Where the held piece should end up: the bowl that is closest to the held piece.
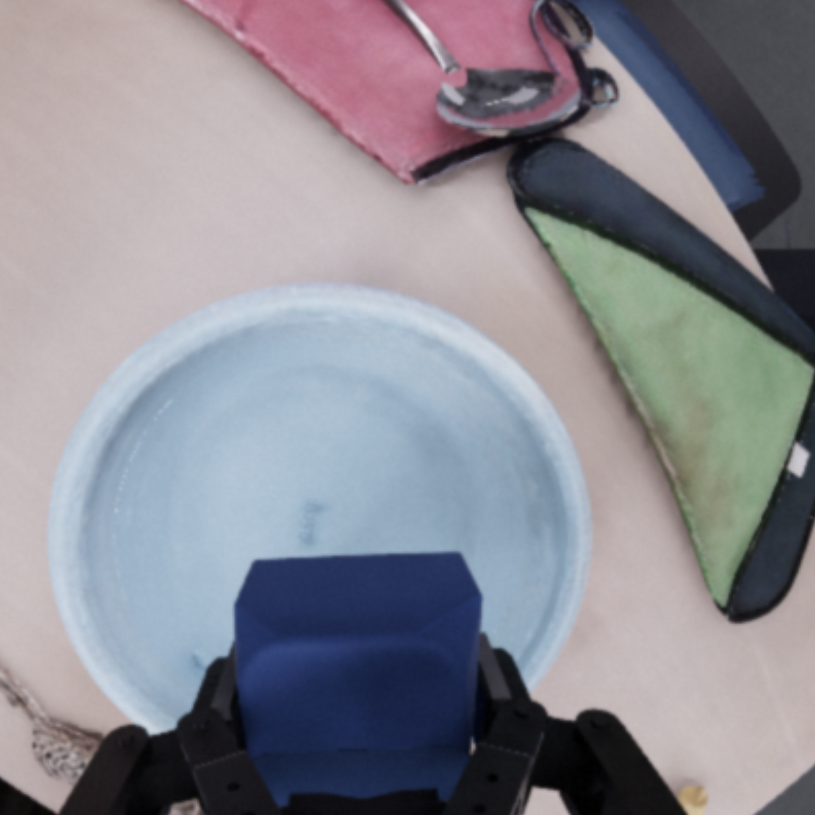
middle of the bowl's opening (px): [320, 573]
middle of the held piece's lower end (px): [360, 648]
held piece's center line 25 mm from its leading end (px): [362, 690]
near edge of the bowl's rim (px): [305, 319]
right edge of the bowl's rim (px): [554, 561]
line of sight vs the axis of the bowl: 25.0°
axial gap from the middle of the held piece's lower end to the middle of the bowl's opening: 8.32 cm
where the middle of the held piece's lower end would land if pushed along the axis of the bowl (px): [348, 550]
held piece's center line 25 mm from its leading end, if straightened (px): [366, 694]
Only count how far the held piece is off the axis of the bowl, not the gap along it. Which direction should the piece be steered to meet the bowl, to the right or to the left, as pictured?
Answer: It should be steered to the left.
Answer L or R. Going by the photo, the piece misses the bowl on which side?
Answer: R
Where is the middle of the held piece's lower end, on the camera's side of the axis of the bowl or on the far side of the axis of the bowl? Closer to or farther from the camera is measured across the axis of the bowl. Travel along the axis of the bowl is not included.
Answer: camera's side
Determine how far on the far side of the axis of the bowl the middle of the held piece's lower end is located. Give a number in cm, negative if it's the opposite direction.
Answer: -1.07
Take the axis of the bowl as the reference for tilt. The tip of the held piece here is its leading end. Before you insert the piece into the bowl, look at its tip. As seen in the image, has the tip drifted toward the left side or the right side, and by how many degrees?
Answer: The right side, 3.0 degrees
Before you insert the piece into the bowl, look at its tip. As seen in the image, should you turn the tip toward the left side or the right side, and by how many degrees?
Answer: The left side, 3.0 degrees
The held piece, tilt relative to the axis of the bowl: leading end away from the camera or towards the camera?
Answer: away
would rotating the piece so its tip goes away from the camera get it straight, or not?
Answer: no
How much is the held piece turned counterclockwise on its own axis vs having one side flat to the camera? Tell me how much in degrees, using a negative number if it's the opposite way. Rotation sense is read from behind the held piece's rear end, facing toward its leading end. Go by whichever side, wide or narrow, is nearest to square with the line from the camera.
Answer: 0.7
